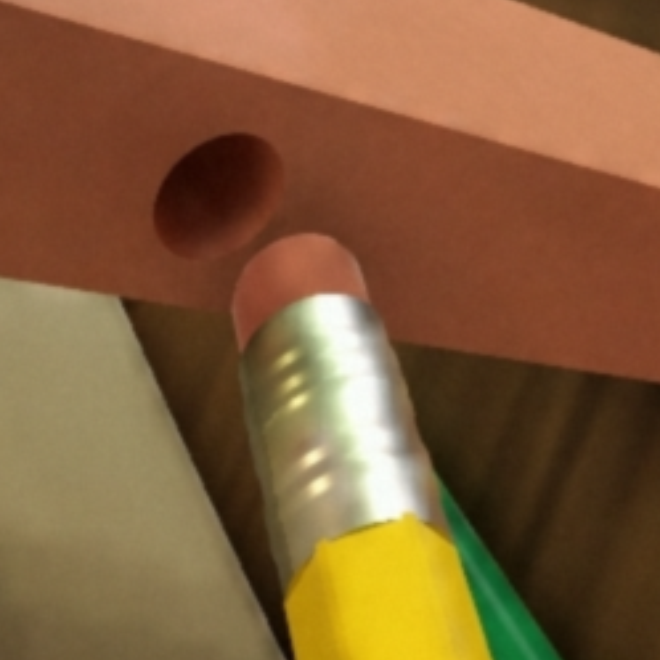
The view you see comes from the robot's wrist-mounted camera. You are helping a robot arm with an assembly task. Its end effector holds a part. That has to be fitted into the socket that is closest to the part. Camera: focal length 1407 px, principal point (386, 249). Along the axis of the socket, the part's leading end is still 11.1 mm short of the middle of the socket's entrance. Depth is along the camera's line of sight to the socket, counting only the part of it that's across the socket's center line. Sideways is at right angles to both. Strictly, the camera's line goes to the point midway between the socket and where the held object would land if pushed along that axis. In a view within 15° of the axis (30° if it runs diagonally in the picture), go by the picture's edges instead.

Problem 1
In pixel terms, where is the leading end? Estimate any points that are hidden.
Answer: (292, 277)
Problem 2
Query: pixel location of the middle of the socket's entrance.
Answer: (219, 198)
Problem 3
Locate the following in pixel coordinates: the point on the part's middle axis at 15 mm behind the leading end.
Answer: (354, 511)
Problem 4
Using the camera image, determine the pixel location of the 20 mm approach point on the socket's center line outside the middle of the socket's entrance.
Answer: (366, 434)
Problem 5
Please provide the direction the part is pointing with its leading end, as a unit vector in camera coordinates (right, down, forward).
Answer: [-0.22, -0.63, 0.74]
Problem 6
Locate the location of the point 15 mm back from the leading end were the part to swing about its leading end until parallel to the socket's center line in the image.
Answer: (426, 487)
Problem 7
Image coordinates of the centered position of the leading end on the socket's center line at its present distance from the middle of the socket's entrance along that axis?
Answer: (293, 317)
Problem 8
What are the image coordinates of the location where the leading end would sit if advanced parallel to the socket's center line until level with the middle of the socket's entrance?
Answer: (217, 159)
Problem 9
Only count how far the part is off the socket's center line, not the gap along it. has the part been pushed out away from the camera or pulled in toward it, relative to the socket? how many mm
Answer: pulled in toward the camera, 2 mm
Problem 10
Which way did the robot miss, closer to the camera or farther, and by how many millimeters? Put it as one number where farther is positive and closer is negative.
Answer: -2 mm
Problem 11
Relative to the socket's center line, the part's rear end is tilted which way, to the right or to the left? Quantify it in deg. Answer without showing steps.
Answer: 12° left
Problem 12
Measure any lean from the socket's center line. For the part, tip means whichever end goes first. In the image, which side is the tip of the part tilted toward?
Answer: Right
